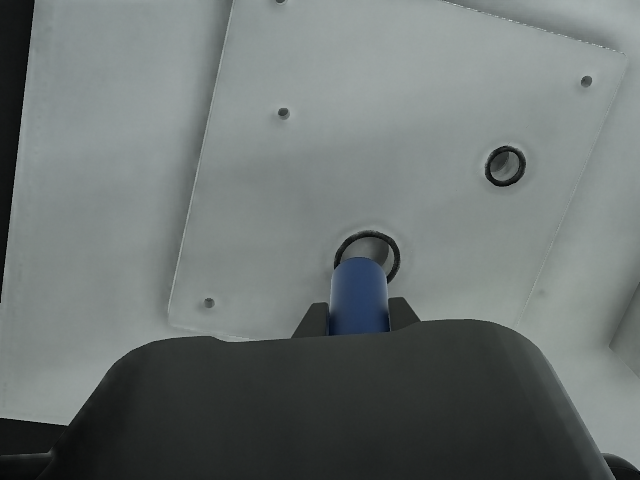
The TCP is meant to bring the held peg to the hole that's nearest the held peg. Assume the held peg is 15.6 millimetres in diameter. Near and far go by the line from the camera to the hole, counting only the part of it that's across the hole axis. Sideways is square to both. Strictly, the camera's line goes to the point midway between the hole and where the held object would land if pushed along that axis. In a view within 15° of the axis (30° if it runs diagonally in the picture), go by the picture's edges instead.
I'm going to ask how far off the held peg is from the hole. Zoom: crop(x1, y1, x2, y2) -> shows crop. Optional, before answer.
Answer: crop(240, 200, 410, 370)
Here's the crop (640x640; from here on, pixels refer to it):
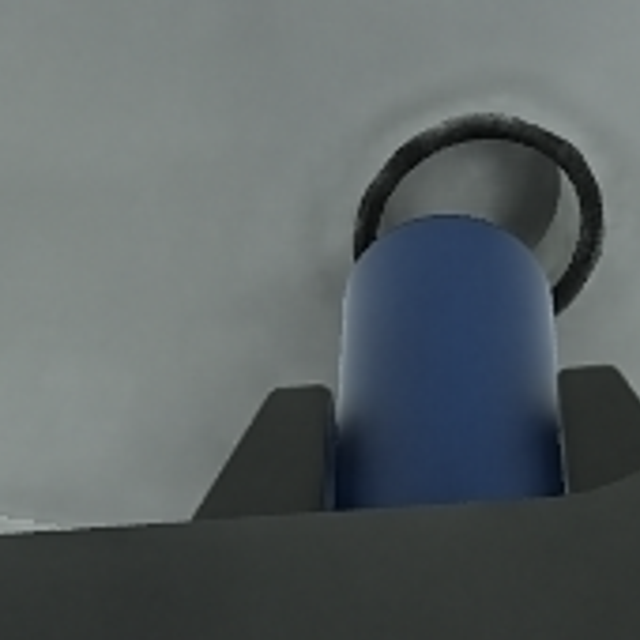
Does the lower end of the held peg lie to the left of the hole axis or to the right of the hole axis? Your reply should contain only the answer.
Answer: Left
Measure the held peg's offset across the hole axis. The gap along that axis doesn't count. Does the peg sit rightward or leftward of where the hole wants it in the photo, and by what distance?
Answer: Leftward, 4.5 mm
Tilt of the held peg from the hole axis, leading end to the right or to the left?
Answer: Right
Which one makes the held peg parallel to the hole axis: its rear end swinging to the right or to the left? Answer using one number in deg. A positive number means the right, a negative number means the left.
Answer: +10
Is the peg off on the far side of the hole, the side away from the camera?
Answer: No
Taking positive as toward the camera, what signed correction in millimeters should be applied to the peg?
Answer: -3.6 mm
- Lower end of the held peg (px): (447, 304)
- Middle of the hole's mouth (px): (480, 235)
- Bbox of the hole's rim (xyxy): [377, 140, 582, 327]
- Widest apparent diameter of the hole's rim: 210 px
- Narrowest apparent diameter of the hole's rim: 183 px
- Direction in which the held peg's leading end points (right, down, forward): [0.04, -0.41, 0.91]
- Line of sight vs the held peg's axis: 27°
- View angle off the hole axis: 29°
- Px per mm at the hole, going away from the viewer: 10.9
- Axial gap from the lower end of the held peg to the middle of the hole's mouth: 14.4 mm
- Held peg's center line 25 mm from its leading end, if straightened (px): (520, 475)
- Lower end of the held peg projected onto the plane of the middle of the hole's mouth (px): (412, 222)
